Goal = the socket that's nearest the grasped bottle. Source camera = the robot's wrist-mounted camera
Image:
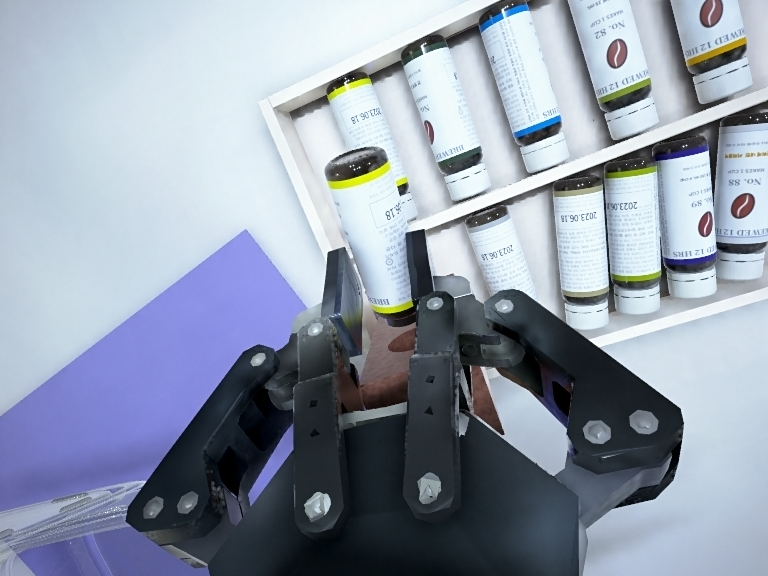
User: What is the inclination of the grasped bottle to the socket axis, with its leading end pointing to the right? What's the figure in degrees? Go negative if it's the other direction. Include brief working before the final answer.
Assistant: Leading end at (404, 315)
50 mm back along its center line: (368, 205)
If it were straight, that would be at (360, 201)
The difference has a component of 6.4 px to the right
At about 2.61 px/mm, that's 6.4 / 2.61 = 2.5 mm
Its rear end leans asin(2.5 / 50) = 3° that way, so its leading end points to the left
So: -3

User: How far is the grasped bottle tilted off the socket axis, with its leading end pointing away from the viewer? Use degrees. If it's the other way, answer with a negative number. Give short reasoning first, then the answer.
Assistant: If it were straight, the grasped bottle would be seen about 75° from end-on
It's seen about 59° from end-on
Its rear end leans 75 - 59 = 16° toward the viewer, so its leading end points away from the viewer
So: 16

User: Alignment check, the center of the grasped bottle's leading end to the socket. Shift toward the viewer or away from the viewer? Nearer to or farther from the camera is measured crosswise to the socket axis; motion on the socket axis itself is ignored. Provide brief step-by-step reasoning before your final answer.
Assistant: Leading end at (404, 315), socket at (418, 336)
Gap along the axis ≈ 8.7 mm
Pushed straight in, it lands at (411, 334)
Its miss has a component of 4.4 px away from the viewer
Scale that way ≈ 0.74 px/mm
Offset = 4.4 / 0.74 = 5.9 mm
So: Toward
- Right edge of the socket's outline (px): (448, 325)
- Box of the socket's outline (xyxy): [388, 322, 448, 352]
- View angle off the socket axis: 72°
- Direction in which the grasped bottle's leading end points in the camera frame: [0.28, 0.84, 0.46]
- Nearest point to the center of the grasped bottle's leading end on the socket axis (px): (410, 317)
